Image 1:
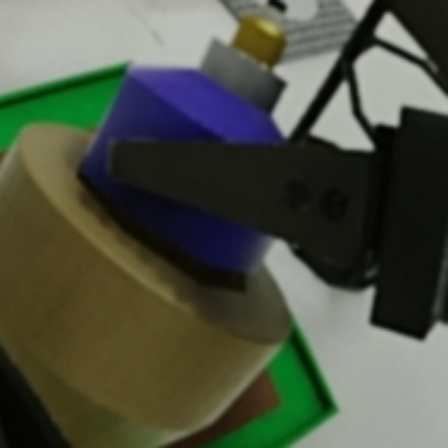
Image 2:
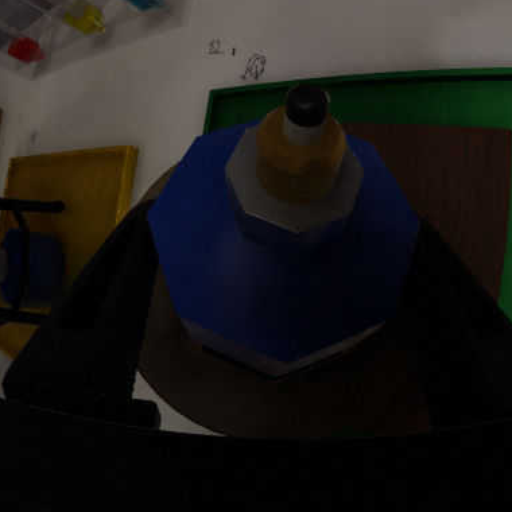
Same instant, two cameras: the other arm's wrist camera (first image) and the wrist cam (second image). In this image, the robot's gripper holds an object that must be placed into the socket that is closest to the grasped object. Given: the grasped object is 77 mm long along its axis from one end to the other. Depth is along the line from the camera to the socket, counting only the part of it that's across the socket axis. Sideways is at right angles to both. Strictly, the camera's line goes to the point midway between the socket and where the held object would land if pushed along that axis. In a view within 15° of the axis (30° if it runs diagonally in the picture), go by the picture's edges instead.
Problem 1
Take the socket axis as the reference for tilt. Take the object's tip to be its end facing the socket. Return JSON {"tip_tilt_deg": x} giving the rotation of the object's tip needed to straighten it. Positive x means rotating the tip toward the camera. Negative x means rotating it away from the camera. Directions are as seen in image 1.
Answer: {"tip_tilt_deg": -2}
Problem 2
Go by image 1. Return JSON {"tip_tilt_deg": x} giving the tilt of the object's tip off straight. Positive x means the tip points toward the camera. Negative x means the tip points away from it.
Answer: {"tip_tilt_deg": 2}
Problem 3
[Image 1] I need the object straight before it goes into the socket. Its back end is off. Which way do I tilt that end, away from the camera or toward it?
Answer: Toward the camera.
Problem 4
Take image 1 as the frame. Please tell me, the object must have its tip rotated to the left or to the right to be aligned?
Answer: To the left.
